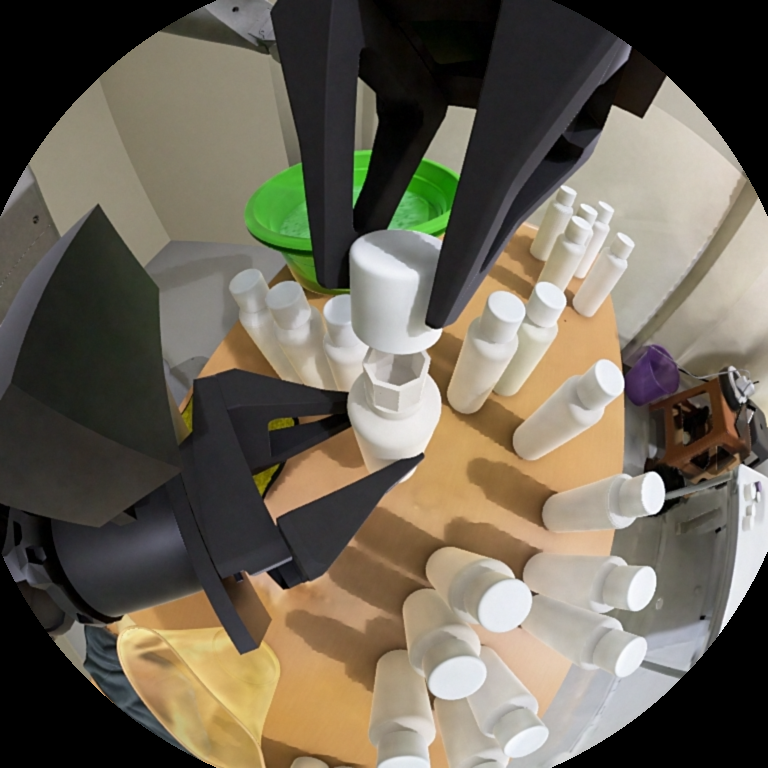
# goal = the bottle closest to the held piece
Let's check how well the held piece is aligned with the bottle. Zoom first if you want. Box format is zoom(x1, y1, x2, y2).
zoom(310, 210, 560, 460)
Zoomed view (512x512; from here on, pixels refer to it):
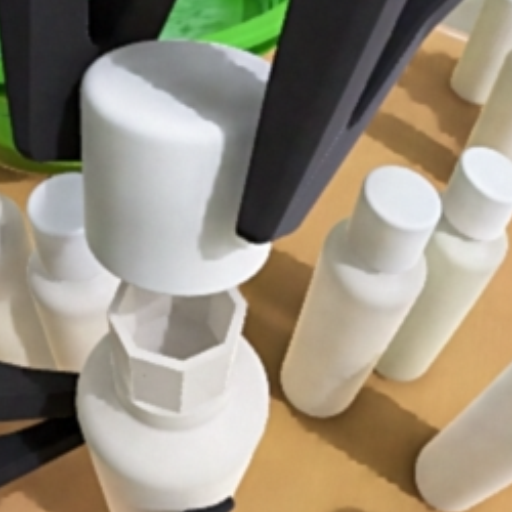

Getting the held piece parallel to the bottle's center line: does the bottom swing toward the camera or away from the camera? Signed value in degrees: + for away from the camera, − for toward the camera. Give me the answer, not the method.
10

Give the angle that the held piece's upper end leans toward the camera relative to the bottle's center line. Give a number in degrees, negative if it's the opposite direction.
-10
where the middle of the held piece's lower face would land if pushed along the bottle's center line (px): (176, 270)
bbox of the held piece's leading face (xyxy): [85, 176, 269, 297]
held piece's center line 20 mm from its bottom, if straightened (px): (180, 114)

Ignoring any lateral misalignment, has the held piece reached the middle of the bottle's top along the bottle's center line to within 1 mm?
no
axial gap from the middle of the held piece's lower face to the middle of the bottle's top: 9 mm

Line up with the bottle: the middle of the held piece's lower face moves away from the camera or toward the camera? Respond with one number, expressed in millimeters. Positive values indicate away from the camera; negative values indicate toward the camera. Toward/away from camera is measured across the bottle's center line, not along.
-6
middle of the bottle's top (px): (176, 307)

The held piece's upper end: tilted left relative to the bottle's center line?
no
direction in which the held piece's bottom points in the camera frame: [-0.04, 0.61, 0.79]
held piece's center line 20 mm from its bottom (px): (190, 99)
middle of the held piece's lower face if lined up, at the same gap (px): (177, 268)
